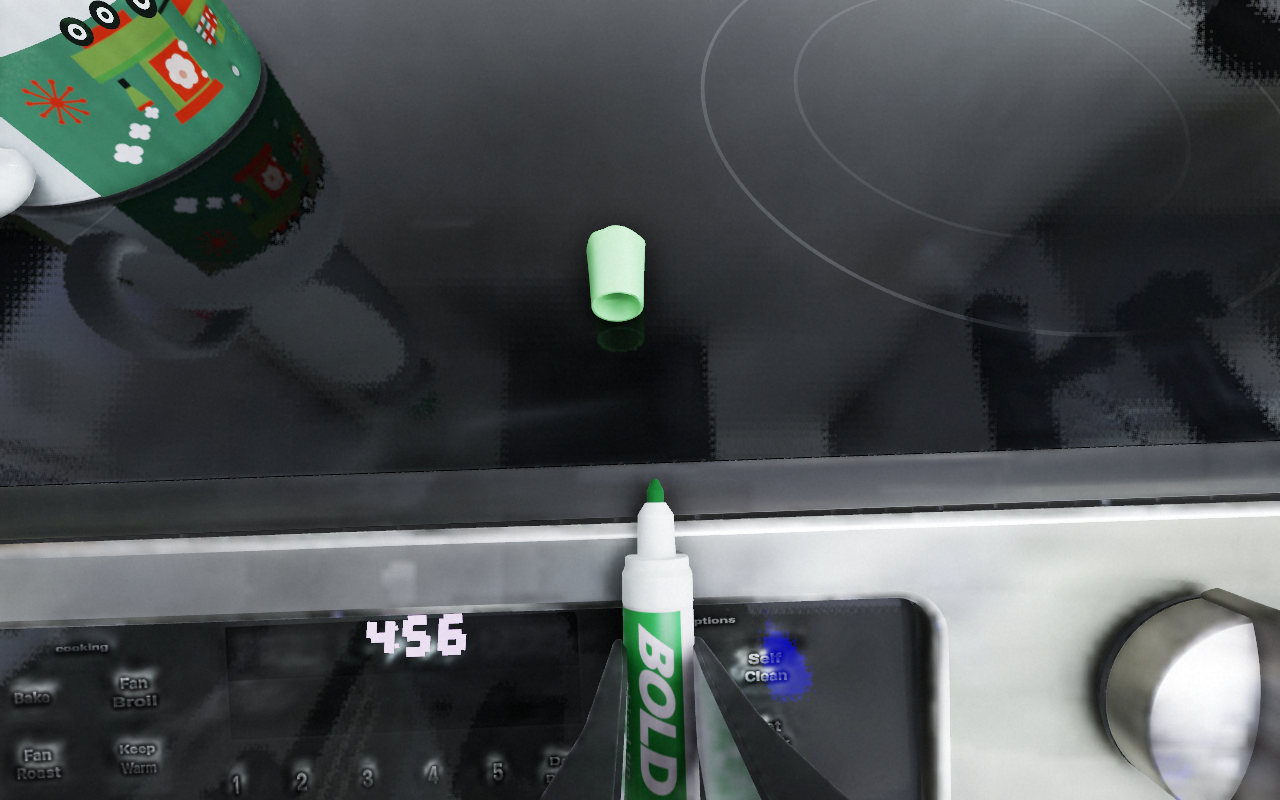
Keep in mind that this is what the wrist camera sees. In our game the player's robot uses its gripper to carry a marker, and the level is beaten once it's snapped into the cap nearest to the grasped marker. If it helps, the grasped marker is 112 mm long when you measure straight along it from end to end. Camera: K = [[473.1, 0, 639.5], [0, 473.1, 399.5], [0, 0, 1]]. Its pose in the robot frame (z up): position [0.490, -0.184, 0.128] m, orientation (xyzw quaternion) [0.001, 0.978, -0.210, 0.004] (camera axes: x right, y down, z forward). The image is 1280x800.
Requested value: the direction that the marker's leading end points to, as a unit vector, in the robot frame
[0.02, -0.98, 0.22]
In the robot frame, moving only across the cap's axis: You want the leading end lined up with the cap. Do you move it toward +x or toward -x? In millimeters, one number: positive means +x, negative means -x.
8.1
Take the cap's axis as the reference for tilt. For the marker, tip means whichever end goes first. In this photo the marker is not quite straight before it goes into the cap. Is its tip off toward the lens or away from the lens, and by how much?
Toward the lens, 13°
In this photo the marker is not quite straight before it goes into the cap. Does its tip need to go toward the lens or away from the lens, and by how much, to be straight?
Away from the lens, 13°
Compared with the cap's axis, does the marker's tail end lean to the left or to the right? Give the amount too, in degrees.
Left, 2°
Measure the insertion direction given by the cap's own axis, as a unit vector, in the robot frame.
[0.05, -1.00, 0.00]
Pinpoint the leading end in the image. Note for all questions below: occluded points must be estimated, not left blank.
x=654, y=478
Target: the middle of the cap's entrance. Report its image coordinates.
x=617, y=307
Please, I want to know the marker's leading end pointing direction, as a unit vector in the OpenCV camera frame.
[-0.02, -0.98, 0.20]
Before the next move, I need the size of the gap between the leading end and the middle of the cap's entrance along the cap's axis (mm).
52.7 mm
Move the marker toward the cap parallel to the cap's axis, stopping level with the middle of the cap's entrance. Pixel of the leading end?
x=644, y=309
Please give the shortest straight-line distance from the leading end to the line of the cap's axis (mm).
8.3 mm
